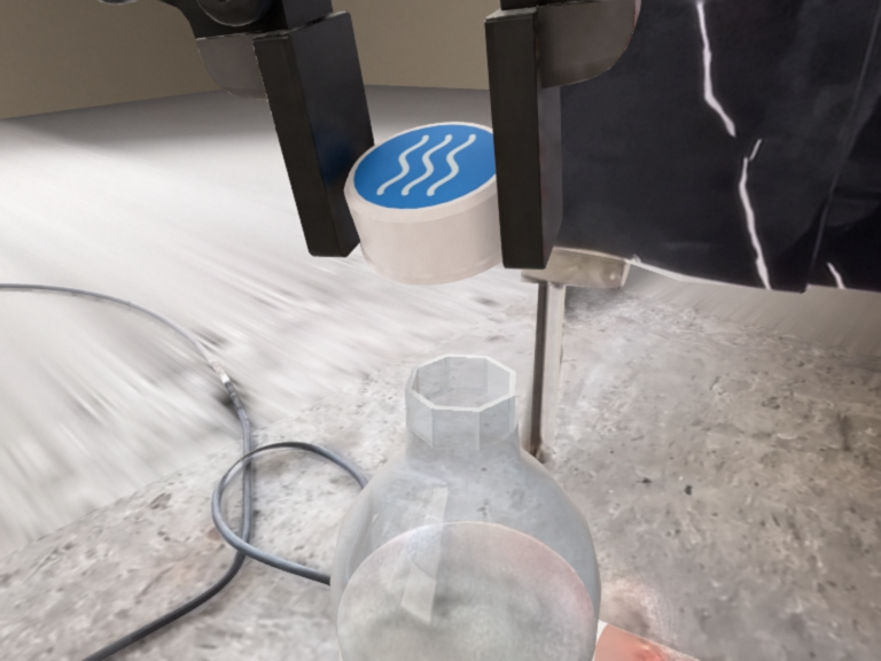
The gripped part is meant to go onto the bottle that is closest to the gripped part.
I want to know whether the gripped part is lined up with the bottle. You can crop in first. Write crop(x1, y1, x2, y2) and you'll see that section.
crop(270, 80, 740, 550)
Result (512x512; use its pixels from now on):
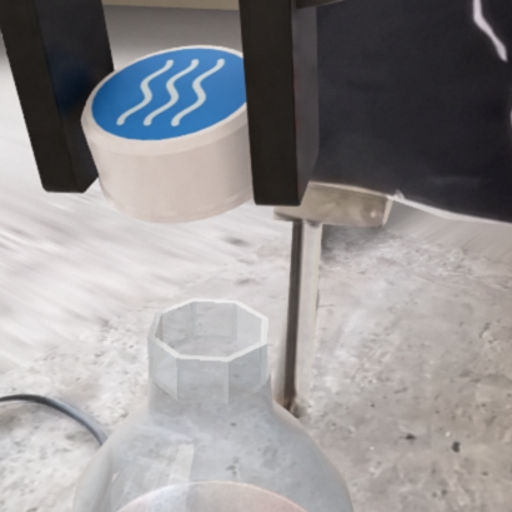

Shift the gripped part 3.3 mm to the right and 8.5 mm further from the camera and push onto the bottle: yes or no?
No. Swing the gripped part's rear end 10 deg to the right and 18 deg further from the camera, pivoting on its leading end. Then make that move, and slide it straight on.
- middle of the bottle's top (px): (208, 327)
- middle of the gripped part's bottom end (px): (189, 162)
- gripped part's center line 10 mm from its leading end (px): (178, 112)
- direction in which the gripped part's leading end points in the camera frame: [0.19, 0.69, 0.69]
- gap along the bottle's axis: 38.3 mm
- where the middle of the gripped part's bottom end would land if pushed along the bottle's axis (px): (192, 349)
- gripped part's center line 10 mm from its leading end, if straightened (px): (188, 103)
